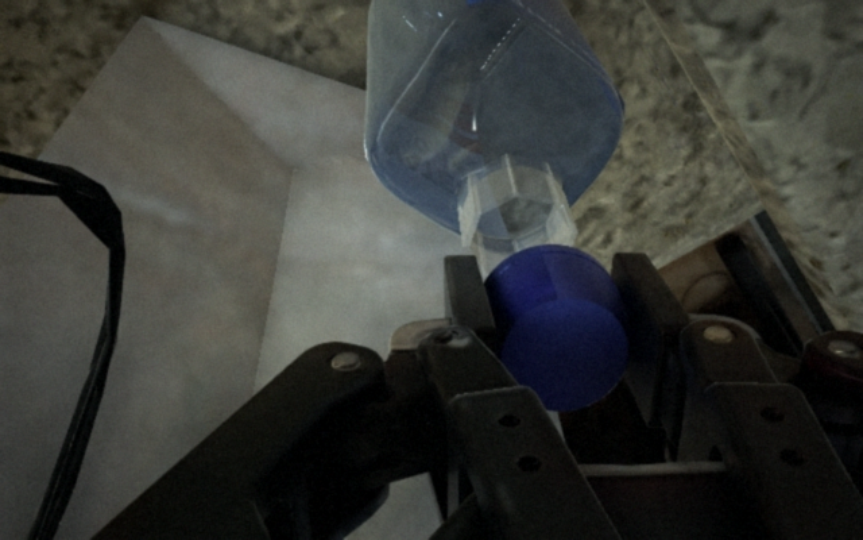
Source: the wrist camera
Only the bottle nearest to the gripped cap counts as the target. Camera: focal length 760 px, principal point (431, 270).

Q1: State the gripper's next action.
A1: Swing the gripped cap's tail end 3° left and 14° away from the camera, pivoting on its leading end. Shift the gripped cap 2 mm left and 11 mm towards the camera. Then push it straight on.
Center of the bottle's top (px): (520, 240)
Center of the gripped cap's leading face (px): (545, 309)
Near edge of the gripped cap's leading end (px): (529, 245)
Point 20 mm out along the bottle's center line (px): (533, 296)
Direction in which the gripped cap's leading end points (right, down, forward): [-0.03, -0.38, 0.92]
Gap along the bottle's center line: 13 mm
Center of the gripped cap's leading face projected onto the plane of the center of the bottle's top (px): (537, 274)
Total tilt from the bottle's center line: 15°
